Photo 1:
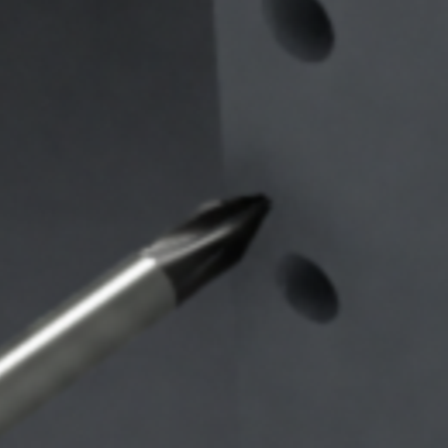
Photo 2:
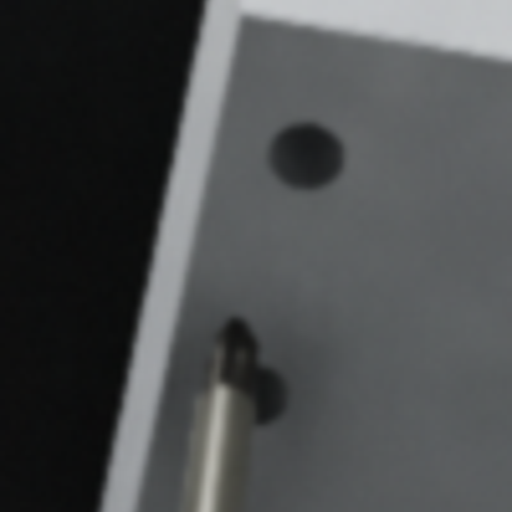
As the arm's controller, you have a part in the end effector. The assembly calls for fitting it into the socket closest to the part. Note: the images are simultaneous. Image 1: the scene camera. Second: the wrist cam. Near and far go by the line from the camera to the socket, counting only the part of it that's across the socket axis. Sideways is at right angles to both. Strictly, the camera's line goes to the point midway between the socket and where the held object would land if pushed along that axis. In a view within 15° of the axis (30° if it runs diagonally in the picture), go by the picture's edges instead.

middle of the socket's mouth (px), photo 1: (306, 288)
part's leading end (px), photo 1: (266, 201)
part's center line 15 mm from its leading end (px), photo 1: (132, 296)
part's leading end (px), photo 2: (236, 322)
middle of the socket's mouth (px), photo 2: (252, 395)
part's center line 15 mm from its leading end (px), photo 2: (223, 425)
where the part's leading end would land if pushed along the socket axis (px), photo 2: (237, 315)
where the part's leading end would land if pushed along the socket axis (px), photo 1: (274, 194)
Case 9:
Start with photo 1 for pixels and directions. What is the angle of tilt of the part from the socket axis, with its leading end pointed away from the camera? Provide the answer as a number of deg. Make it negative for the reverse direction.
-2
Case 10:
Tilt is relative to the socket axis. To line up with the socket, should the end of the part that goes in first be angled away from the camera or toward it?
away
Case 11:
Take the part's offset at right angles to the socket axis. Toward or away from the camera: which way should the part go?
Away from the camera
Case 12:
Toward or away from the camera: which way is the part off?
Toward the camera
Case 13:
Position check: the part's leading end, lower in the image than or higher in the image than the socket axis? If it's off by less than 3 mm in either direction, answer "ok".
higher
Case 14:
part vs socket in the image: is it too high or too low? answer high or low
high
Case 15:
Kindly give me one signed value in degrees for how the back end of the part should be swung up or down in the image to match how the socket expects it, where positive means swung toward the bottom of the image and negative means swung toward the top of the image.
+3°
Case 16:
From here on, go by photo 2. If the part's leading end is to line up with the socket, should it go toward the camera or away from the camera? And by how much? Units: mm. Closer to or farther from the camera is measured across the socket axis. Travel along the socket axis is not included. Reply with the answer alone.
away, 9 mm
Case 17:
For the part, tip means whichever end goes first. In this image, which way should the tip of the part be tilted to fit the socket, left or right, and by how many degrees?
Left, 4 degrees
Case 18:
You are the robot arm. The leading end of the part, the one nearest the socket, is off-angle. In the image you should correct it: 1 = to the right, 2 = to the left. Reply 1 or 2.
2
